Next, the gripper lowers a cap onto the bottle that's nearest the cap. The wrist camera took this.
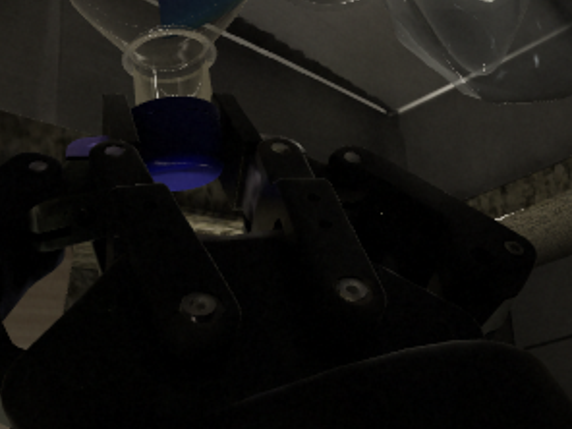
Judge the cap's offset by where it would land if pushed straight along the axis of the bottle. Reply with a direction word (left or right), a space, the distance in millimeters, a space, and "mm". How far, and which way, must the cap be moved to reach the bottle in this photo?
right 1.5 mm

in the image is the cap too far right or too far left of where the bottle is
too far left

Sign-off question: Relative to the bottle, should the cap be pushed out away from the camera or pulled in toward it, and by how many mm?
Out away from the camera, 5.4 mm
